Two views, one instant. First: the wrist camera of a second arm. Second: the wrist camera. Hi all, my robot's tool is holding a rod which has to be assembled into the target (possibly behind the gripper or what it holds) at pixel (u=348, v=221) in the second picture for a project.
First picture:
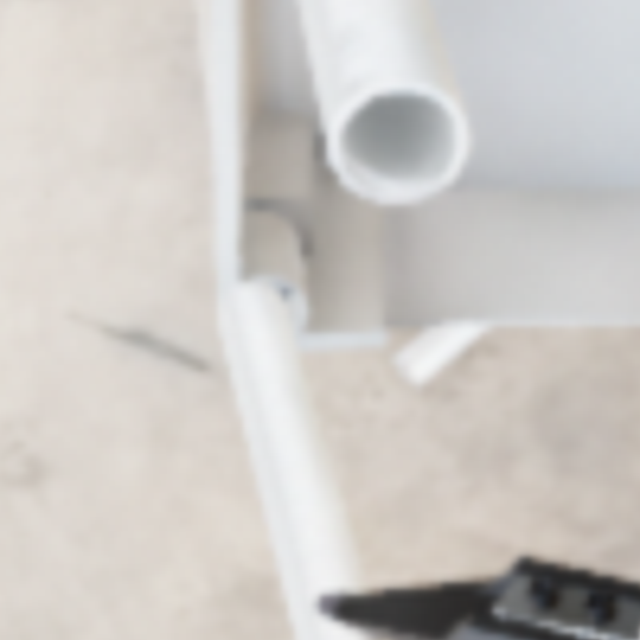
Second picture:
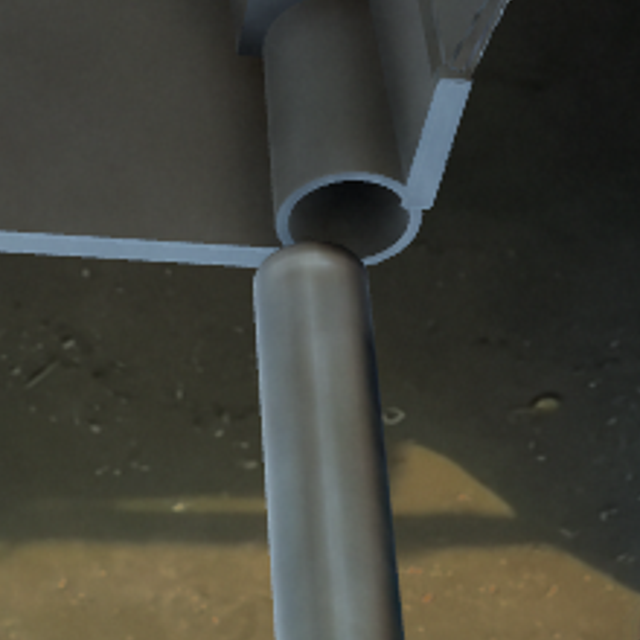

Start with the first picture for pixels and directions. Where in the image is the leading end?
[251, 311]
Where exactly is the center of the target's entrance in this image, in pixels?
[265, 313]
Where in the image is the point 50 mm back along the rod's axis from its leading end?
[284, 436]
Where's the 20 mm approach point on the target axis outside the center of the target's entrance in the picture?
[271, 361]
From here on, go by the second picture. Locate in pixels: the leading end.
[310, 280]
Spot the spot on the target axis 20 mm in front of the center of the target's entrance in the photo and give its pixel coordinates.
[360, 349]
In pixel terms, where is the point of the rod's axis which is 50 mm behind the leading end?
[337, 609]
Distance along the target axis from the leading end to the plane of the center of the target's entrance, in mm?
7 mm
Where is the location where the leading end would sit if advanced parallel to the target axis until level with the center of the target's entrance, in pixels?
[307, 237]
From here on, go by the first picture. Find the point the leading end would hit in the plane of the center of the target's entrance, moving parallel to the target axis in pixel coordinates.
[249, 295]
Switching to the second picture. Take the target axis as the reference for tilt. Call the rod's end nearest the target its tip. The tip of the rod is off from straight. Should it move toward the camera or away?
toward
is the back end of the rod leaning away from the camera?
no
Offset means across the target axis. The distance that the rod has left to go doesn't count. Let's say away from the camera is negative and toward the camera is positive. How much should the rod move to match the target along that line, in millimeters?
+2 mm
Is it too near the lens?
No
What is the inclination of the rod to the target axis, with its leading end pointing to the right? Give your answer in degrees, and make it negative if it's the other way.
-0.3
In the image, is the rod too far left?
Yes
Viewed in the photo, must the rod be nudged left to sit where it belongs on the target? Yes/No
No
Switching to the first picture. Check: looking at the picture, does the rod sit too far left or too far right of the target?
Too far left
